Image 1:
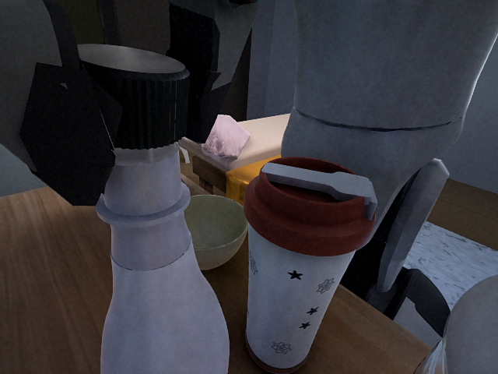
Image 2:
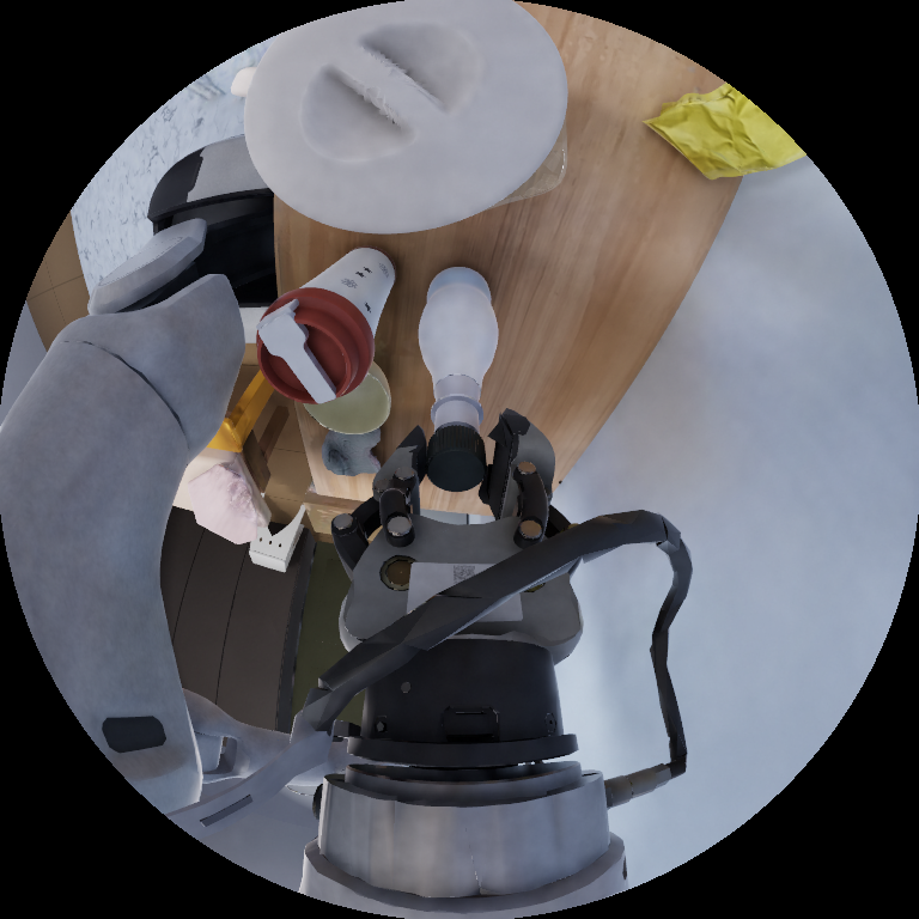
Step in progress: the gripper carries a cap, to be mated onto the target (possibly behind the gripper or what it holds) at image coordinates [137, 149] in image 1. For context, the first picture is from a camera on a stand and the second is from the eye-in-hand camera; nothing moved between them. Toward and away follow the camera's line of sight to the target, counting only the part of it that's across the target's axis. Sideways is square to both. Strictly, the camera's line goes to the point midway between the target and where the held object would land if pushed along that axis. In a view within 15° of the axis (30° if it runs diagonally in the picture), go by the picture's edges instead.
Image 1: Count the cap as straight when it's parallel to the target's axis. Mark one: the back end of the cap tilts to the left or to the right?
right
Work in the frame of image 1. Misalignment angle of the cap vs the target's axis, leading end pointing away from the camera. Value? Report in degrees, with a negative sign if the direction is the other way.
9
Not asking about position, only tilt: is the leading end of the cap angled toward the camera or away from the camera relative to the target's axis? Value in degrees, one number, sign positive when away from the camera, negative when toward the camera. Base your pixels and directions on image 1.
9
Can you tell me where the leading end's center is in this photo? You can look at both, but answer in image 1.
(135, 125)
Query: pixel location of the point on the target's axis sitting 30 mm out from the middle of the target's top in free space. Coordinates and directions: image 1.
(121, 44)
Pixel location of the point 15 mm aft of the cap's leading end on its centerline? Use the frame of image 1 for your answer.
(131, 75)
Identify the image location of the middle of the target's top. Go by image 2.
(456, 437)
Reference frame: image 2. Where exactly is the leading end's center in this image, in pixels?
(456, 448)
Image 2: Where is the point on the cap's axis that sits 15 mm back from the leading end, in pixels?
(456, 466)
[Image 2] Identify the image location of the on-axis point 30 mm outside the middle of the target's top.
(456, 481)
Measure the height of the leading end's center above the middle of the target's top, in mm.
8.0 mm
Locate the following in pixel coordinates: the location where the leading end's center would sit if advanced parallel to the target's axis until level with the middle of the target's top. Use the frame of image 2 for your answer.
(456, 437)
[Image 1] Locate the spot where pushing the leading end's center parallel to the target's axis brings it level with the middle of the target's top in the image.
(138, 149)
